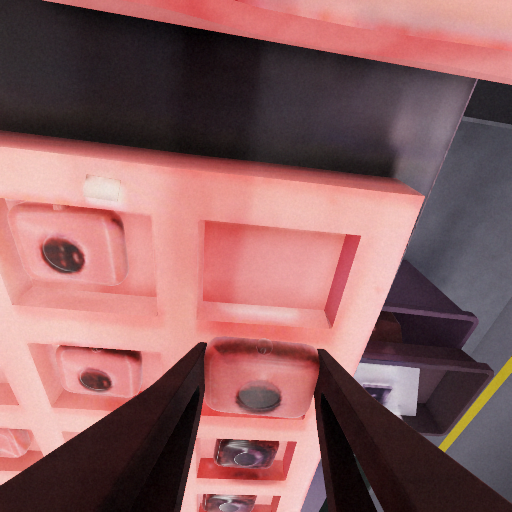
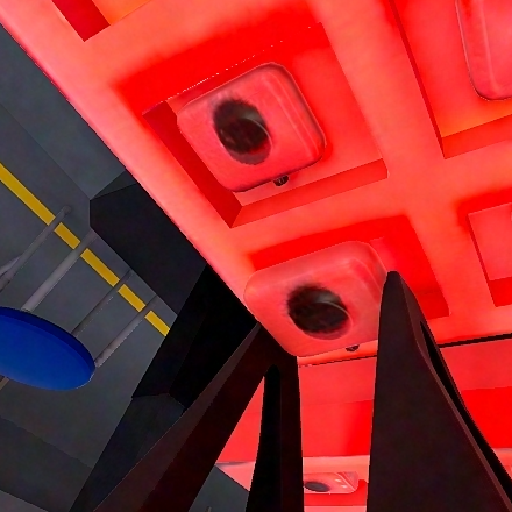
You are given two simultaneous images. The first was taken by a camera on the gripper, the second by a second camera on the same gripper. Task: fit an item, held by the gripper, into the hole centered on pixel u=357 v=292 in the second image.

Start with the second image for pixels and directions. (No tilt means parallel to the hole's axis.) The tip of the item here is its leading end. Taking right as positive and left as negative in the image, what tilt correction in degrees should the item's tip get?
2°
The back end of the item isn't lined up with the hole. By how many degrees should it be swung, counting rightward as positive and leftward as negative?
-2°
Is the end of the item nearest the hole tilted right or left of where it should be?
left
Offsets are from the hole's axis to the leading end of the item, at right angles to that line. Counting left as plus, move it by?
-10.5 mm
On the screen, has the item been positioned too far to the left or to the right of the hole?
It has been positioned too far to the left.
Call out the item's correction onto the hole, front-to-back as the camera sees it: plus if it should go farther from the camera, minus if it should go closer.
+24.5 mm
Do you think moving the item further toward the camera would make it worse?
Yes
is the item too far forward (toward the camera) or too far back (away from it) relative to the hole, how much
too far forward, 24.5 mm
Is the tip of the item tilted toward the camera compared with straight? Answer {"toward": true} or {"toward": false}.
{"toward": false}
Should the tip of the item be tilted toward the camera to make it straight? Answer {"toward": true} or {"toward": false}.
{"toward": true}
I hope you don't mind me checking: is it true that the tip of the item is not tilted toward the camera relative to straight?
Yes
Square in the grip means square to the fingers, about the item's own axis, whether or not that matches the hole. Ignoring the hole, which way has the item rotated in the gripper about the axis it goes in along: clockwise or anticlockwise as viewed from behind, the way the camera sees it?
clockwise
